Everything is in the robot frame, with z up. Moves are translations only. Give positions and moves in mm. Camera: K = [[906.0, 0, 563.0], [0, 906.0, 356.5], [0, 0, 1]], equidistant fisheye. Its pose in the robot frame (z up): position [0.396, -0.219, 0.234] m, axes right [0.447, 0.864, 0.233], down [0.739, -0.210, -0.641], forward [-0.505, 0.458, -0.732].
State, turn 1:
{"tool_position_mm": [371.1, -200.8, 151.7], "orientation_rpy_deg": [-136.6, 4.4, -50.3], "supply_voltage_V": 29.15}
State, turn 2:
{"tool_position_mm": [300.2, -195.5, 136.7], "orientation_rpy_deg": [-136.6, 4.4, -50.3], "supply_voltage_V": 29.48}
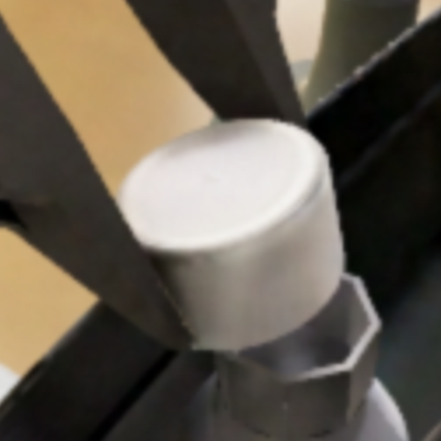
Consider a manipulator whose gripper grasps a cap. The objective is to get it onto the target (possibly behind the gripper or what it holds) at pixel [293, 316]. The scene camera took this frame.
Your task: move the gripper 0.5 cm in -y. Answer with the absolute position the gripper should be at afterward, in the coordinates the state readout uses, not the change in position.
[300.2, -200.5, 136.7]
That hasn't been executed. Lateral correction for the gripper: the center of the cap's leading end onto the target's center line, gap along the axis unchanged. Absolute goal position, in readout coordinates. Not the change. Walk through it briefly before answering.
Now at [300.2, -195.5, 136.7]
Move by [4.7, 7.1, 0.0]
x: 300.2 + 4.7 = 304.9
y: -195.5 + 7.1 = -188.4
z: 136.7 + 0.0 = 136.7
So: [304.9, -188.4, 136.7]
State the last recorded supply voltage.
29.48 V
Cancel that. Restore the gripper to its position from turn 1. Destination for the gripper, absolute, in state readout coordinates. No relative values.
[371.1, -200.8, 151.7]
